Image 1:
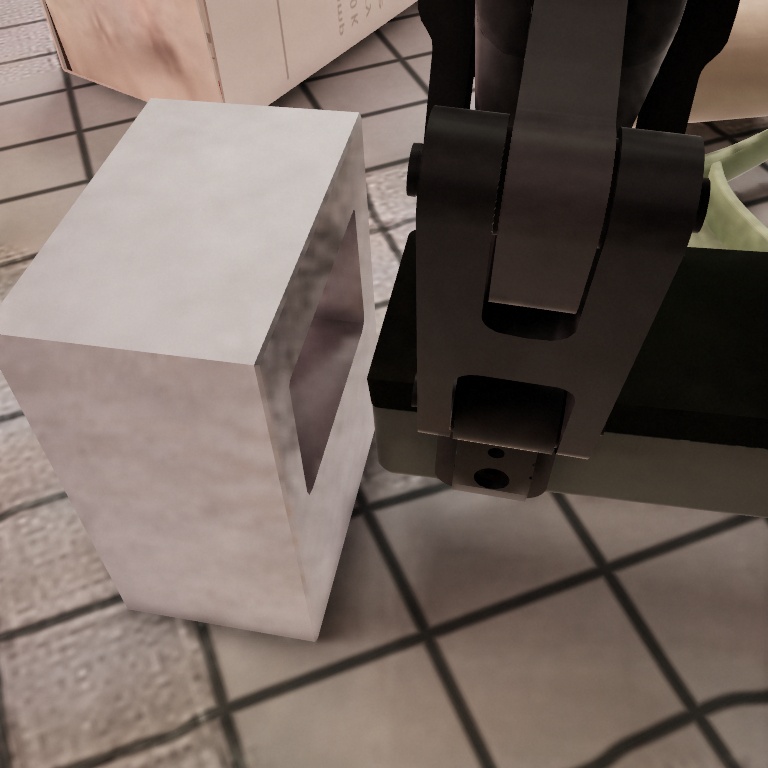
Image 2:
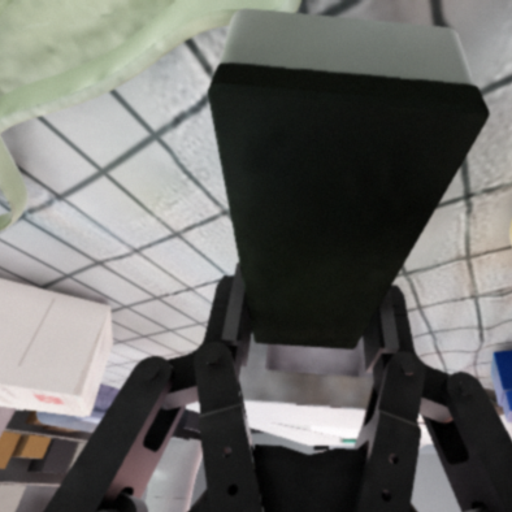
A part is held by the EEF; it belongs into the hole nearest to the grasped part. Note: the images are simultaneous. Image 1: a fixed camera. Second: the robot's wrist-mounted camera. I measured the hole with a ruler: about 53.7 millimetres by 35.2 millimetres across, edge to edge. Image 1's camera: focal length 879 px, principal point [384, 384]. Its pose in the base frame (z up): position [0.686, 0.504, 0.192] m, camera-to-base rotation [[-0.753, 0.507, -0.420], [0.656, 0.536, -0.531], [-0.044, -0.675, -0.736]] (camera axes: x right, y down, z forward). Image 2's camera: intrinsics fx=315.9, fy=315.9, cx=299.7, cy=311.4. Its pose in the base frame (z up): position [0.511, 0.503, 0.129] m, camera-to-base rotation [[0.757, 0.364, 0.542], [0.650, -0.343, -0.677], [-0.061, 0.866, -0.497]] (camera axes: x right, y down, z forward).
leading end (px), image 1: [391, 346]
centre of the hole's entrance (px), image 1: [332, 349]
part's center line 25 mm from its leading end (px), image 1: [505, 357]
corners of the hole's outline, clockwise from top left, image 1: [355, 205], [364, 323], [308, 500], [287, 386]
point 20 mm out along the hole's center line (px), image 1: [425, 360]
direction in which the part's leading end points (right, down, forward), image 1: [-0.98, -0.10, 0.19]
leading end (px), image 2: [305, 319]
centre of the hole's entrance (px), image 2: [320, 340]
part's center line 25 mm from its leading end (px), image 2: [310, 293]
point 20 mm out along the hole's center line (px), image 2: [325, 322]
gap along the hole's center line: 10.8 mm
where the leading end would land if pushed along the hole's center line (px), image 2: [304, 329]
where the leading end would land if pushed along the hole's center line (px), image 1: [344, 341]
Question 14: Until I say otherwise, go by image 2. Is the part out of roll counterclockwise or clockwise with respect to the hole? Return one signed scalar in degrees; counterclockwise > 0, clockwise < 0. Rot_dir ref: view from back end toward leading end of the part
1
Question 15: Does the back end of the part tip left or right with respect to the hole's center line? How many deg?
0 degrees
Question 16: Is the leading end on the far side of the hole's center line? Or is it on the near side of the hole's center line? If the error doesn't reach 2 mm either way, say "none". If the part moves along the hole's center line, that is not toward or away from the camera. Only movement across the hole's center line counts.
far side
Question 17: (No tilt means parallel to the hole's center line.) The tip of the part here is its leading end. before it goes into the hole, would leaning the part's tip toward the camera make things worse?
no
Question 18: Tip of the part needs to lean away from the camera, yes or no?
No
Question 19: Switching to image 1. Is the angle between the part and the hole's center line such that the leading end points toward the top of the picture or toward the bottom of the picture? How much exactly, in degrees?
1 degree down
